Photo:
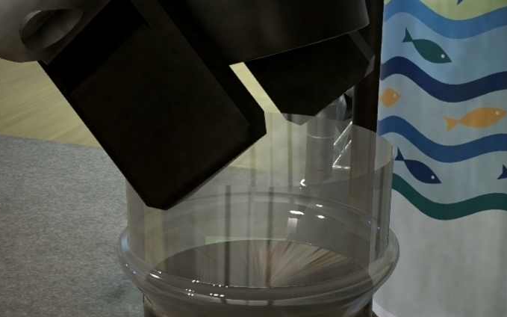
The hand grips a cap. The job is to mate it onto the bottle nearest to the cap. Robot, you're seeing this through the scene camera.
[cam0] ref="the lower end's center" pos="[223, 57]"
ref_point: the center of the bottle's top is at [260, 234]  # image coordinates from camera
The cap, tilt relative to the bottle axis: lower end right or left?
right
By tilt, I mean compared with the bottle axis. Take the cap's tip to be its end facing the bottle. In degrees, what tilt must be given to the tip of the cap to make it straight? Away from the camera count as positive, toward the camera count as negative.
+7°
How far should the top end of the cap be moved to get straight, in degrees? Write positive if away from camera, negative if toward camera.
-7°
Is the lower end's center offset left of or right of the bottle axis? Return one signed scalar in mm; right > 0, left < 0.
-6.7
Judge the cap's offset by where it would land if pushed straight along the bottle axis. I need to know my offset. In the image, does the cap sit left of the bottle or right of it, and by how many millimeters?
Left of it, 6.7 mm
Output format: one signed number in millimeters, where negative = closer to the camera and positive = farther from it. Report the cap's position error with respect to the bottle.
1.4
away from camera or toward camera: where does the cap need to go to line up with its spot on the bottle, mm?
toward camera, 1.4 mm
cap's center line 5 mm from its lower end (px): [215, 28]
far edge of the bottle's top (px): [258, 189]
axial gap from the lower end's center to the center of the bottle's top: 32.3 mm
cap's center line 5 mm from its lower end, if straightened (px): [223, 28]
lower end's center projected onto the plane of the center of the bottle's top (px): [224, 231]
